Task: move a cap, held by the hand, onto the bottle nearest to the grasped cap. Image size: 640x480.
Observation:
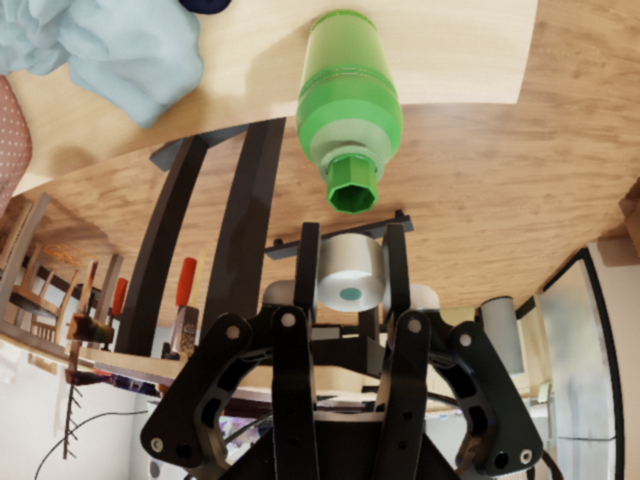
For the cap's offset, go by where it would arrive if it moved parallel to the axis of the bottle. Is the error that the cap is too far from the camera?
Yes
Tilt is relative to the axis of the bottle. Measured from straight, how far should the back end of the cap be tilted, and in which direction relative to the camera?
12.9°, away from the camera
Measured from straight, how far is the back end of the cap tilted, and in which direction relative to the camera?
12.9°, toward the camera
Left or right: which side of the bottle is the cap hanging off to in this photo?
left
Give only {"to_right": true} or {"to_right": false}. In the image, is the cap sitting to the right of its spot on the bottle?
{"to_right": false}
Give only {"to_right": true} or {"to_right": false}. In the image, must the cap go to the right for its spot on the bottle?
{"to_right": true}
